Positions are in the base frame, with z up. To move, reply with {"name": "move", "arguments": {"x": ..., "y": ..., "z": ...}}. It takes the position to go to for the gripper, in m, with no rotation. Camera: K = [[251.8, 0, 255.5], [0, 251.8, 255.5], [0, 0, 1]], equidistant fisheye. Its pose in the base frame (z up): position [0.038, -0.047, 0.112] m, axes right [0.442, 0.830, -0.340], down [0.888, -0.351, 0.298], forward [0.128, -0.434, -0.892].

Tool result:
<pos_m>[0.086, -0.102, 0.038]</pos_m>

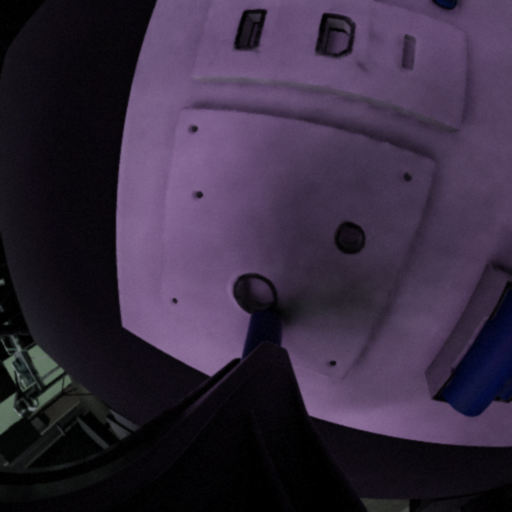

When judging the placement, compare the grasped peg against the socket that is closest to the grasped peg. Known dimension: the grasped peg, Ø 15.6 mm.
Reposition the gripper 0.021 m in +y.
{"name": "move", "arguments": {"x": 0.086, "y": -0.081, "z": 0.038}}
